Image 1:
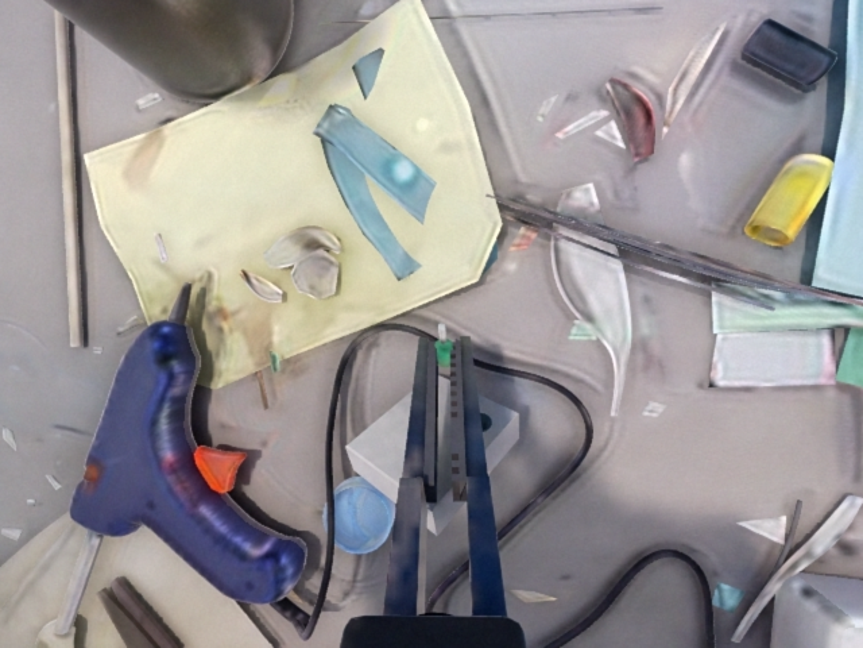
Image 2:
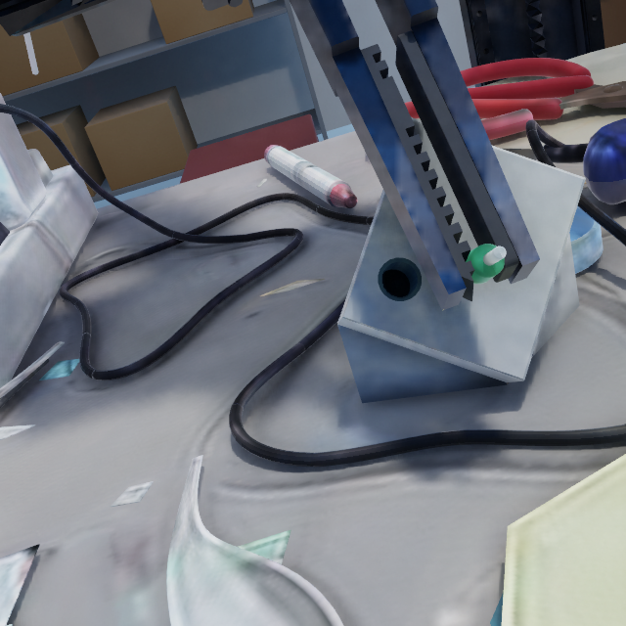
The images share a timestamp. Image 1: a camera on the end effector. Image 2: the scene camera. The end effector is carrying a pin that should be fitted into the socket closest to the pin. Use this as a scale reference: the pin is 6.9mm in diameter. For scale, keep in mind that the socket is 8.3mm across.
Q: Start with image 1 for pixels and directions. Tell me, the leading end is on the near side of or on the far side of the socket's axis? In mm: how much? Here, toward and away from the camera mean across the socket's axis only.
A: Far side, 6.2 mm

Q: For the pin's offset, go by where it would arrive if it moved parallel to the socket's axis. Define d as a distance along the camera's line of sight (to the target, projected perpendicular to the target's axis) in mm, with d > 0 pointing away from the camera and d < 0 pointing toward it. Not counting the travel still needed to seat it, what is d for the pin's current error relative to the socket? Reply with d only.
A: 6.2

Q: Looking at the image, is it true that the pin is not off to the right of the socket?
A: Yes

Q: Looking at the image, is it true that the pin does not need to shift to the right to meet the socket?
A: No

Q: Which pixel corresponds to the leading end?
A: (445, 362)

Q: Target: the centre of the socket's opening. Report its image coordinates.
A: (478, 422)

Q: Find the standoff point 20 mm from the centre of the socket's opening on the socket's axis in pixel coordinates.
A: (474, 383)

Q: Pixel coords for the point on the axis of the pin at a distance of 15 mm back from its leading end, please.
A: (442, 328)

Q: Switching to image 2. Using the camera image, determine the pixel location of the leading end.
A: (477, 267)

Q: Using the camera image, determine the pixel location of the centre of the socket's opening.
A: (399, 279)

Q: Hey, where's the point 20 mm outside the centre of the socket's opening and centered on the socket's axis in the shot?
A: (415, 263)

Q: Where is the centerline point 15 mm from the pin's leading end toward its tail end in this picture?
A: (497, 254)

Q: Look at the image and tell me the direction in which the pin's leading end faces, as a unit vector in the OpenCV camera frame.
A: [-0.03, 0.10, 0.99]

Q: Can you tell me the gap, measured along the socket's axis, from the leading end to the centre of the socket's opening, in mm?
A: 26.0 mm

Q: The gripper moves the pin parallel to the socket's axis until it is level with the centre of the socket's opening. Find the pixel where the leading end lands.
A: (448, 287)

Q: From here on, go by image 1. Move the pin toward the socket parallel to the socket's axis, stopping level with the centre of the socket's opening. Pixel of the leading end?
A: (452, 413)

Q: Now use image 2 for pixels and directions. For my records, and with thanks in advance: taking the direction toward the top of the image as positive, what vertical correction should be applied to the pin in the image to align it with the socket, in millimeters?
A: +1.8 mm
